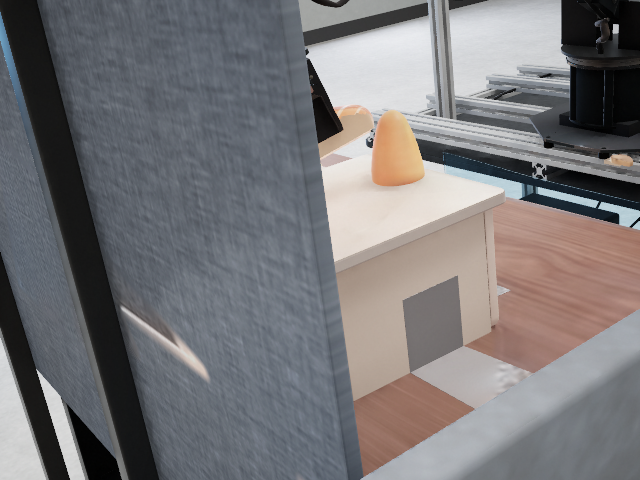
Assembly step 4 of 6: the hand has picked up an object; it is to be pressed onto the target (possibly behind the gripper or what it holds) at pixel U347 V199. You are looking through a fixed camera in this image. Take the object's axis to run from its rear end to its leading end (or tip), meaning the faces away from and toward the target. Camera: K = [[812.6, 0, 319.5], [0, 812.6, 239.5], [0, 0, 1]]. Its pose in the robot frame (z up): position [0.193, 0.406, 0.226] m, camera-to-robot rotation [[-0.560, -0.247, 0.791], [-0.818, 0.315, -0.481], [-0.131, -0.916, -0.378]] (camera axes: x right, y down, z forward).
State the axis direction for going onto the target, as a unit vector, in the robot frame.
[0.00, 0.00, -1.00]

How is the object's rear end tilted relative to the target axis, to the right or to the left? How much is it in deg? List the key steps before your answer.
Leading end at (339, 148)
10 mm back along its center line: (332, 134)
If it were straight, that would be at (337, 133)
The difference has a component of 5.7 px to the left
At about 1.55 px/mm, that's 5.7 / 1.55 = 3.7 mm
Its rear end leans asin(3.7 / 10) = 22° that way, so its leading end points to the right
Final answer: Left, 22°

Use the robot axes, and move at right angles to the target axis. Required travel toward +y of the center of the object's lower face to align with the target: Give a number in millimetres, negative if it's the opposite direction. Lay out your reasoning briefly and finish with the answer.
Move to the right ≈ 1.1 mm, along [-0.56, -0.83, 0.00]
Move away from the viewer ≈ -11.1 mm, along [0.83, -0.56, 0.00]
y: 1.1 × -0.83 + -11.1 × -0.56 = 5.3 mm
Final answer: +5.3

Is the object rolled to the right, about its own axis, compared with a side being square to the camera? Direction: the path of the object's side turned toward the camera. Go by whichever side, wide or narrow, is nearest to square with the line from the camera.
Yes

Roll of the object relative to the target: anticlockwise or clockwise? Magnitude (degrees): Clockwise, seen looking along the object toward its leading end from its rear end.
Clockwise, 24°

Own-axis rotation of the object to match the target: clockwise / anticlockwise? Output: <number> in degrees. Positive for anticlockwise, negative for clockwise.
+24

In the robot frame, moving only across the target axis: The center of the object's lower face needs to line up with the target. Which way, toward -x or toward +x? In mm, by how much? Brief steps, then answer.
Move to the right ≈ 1.1 mm, along [-0.56, -0.83, 0.00]
Move away from the viewer ≈ -11.1 mm, along [0.83, -0.56, 0.00]
x: 1.1 × -0.56 + -11.1 × 0.83 = -9.8 mm
Final answer: -x, 9.8 mm

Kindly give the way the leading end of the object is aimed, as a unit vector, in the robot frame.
[-0.39, -0.18, -0.90]

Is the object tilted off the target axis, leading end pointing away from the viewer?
No

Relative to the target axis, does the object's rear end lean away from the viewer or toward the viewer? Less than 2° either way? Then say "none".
Away

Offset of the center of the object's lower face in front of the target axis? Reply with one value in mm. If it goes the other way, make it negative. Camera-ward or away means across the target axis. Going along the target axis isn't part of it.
-11.1

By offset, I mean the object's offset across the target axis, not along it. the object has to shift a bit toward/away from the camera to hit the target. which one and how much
toward, 11.1 mm
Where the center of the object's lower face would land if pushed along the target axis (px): (345, 194)
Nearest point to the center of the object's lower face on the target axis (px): (342, 153)
